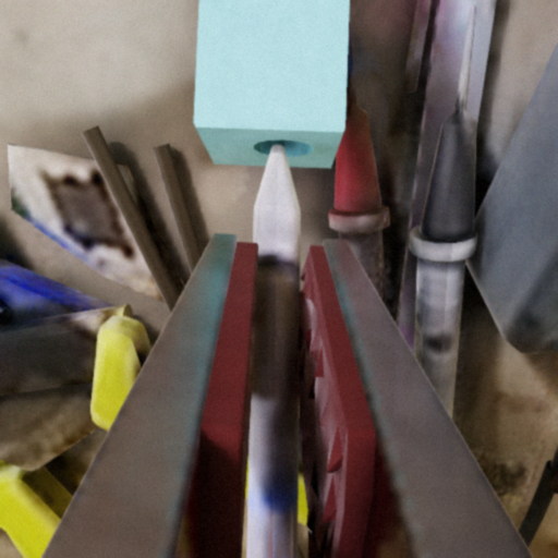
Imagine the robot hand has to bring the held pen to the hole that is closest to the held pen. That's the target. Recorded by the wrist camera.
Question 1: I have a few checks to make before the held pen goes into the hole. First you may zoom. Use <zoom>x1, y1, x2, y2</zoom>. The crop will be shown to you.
<zoom>150, 60, 380, 290</zoom>
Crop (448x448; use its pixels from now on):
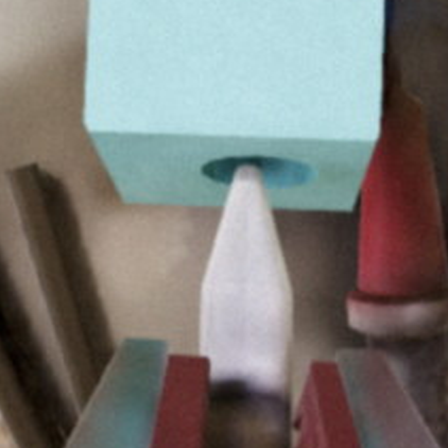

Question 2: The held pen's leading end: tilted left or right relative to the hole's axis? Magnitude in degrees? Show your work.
Leading end at (248, 166)
20 mm back along its center line: (244, 411)
If it were straight, that would be at (239, 413)
The difference has a component of 5.5 px right
At about 12.62 px/mm, that's 5.5 / 12.62 = 0.4 mm
Its back end leans asin(0.4 / 20) = 1° that way, so its leading end points left
=> 1° left

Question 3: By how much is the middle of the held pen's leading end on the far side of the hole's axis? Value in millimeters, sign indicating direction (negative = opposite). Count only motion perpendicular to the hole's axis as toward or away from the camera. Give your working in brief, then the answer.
Leading end at (248, 166), hole at (259, 172)
Gap along the axis ≈ 0.4 mm
Pushed straight in, it lands at (248, 161)
Its miss has a component of 10.5 px closer to the camera
Scale that way ≈ 3.53 px/mm
Offset = 10.5 / 3.53 = 3.0 mm
=> -3.0

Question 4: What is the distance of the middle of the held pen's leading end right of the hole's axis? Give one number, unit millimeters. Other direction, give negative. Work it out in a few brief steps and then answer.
Leading end at (248, 166), hole at (259, 172)
Gap along the axis ≈ 0.4 mm
Pushed straight in, it lands at (248, 161)
Its miss has a component of 10.8 px left
Scale that way ≈ 12.16 px/mm
Offset = 10.8 / 12.16 = 0.9 mm
=> -0.9
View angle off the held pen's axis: 69°
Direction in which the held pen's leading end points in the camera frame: [0.02, -0.99, 0.13]
